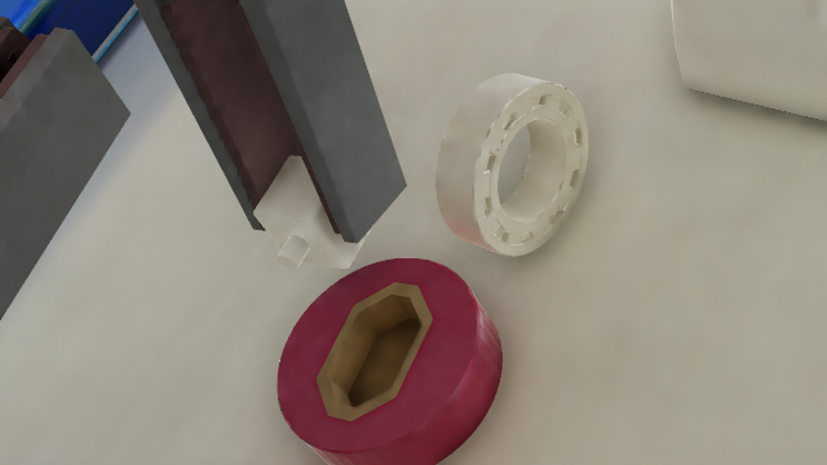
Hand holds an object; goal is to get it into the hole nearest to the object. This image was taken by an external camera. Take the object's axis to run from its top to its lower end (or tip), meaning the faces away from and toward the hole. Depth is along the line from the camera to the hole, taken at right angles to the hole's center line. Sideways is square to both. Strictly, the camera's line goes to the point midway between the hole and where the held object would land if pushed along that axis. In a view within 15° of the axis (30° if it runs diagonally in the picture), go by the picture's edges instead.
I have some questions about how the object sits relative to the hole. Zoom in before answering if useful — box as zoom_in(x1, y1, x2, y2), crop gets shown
zoom_in(190, 110, 520, 440)
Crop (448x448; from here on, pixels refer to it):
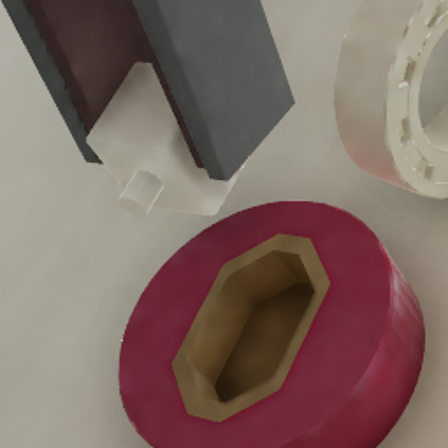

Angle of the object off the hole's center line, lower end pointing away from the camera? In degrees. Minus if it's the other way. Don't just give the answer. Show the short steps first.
Lower end at (199, 171)
10 mm back along its center line: (170, 132)
If it were straight, that would be at (169, 134)
The difference has a component of 1.2 px farther from the camera
At about 4.06 px/mm, that's 1.2 / 4.06 = 0.3 mm
Its top leans asin(0.3 / 10) = 2° that way, so its lower end points closer to the camera
=> -2

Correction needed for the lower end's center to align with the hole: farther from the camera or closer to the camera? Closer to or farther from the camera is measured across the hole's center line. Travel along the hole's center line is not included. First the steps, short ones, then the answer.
Lower end at (199, 171), hole at (250, 324)
Gap along the axis ≈ 25.5 mm
Pushed straight in, it lands at (268, 256)
Its miss has a component of 40.4 px farther from the camera
Scale that way ≈ 4.22 px/mm
Offset = 40.4 / 4.22 = 9.6 mm
=> closer
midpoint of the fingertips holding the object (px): (187, 128)
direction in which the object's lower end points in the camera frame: [0.40, 0.62, 0.67]
